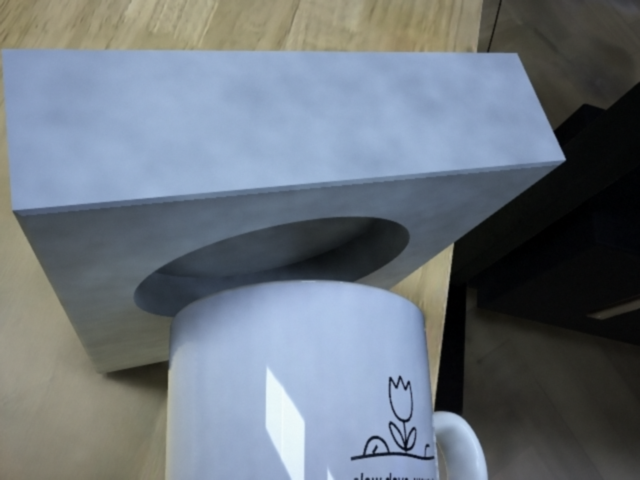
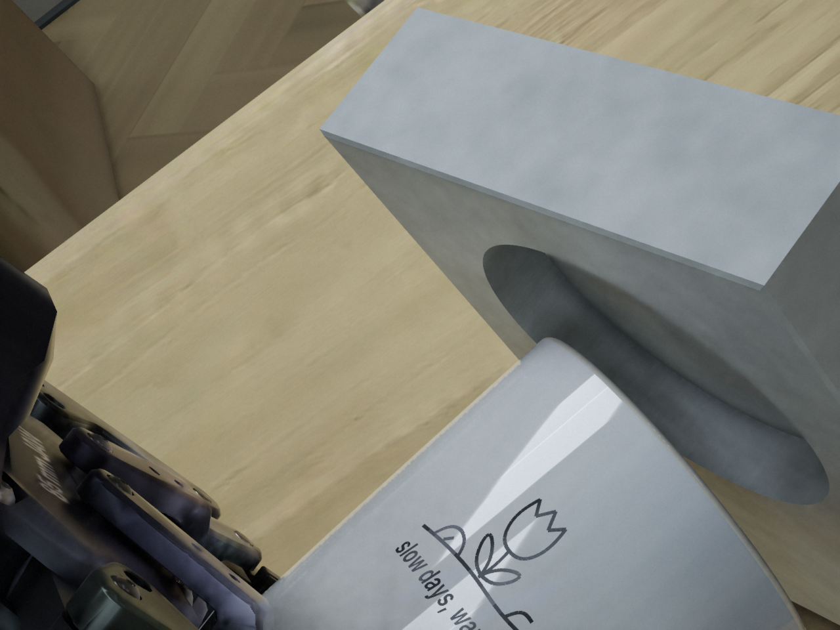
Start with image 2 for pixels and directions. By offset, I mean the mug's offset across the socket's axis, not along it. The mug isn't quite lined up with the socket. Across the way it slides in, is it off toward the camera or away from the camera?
away

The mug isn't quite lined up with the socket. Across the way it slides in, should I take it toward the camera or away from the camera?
toward

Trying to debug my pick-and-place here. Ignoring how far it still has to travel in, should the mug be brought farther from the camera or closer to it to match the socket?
Closer

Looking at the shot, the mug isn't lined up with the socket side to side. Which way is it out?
Right

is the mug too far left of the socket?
no

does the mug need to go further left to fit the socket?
yes

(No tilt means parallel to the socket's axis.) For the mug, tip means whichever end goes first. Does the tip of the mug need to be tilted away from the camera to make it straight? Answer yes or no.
yes

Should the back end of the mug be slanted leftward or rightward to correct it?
It should be slanted rightward.

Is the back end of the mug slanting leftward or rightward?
It slants leftward.

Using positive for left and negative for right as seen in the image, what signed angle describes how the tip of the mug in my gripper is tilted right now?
-14.5°
